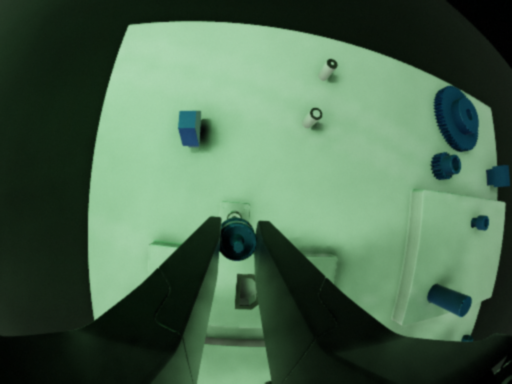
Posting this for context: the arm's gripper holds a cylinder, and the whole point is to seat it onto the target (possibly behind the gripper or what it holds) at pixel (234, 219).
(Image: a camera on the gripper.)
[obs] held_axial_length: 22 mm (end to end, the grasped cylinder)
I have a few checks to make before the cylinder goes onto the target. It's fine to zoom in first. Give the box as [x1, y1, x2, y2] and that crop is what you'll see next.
[200, 180, 300, 280]
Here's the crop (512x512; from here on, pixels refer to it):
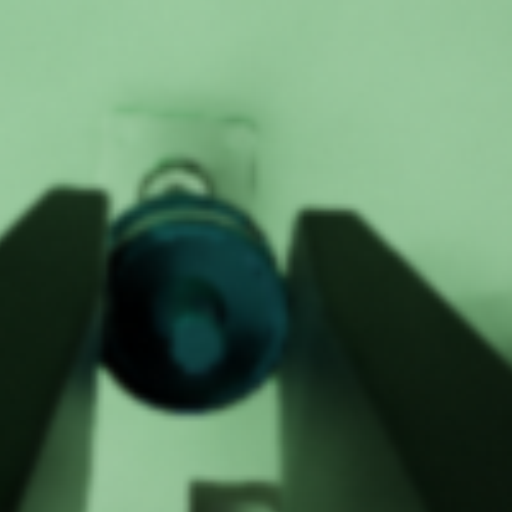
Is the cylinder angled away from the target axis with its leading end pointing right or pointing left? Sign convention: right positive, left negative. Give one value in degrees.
-1
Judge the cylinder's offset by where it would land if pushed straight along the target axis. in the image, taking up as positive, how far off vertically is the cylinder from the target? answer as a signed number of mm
-3.2 mm
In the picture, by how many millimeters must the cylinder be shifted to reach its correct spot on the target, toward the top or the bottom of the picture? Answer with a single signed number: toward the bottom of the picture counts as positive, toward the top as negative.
-3.2 mm
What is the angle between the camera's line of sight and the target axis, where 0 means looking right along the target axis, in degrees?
5
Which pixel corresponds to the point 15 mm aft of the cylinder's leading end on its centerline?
x=191, y=319
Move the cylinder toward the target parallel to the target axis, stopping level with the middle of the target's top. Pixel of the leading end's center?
x=181, y=232
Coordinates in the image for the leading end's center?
x=183, y=281
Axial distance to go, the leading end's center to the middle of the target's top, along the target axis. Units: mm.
Can't tell exactly from nearly end-on: probably 26 to 40 mm. A look from the side would settle it.
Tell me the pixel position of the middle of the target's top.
x=176, y=202
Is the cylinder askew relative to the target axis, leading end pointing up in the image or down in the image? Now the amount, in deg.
1 deg up
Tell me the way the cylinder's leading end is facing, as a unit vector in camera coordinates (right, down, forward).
[-0.12, 0.01, 0.99]
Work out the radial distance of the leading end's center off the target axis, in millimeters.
3.2
